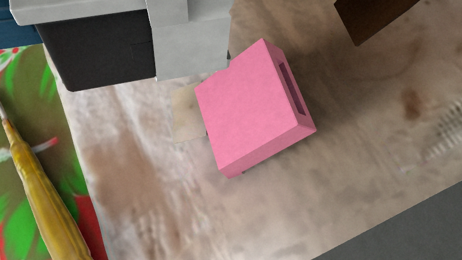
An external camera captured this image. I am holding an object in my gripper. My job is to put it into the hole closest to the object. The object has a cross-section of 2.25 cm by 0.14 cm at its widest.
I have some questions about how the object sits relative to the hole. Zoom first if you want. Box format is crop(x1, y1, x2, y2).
crop(220, 0, 430, 210)
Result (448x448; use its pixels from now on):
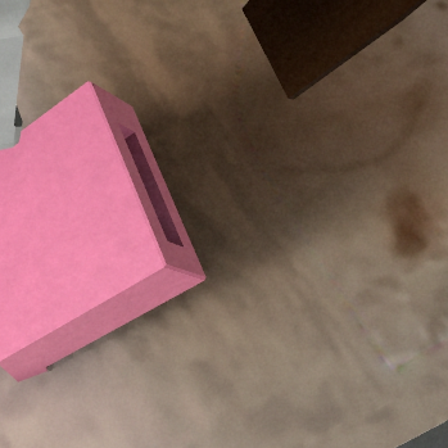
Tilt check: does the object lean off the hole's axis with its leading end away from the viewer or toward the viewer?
Away
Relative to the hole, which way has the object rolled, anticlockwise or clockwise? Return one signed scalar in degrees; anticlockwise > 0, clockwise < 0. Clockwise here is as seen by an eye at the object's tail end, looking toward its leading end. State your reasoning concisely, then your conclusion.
Across its leading end, its midline runs from (244, 9) to (291, 99)
Matched to the hole, that would run from (243, 9) to (291, 99)
So it's rolled about 0°
=> 0
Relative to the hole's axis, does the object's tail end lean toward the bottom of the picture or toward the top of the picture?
Up
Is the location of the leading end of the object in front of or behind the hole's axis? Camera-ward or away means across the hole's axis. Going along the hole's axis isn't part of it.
In front
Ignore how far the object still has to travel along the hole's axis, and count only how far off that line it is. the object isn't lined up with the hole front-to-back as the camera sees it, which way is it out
forward, toward the camera
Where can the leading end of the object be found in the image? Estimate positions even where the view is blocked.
(266, 53)
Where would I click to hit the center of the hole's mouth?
(150, 183)
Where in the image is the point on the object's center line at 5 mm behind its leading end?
(289, 32)
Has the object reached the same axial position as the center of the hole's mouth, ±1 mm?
No
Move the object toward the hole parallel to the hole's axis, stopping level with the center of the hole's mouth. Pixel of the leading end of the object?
(107, 161)
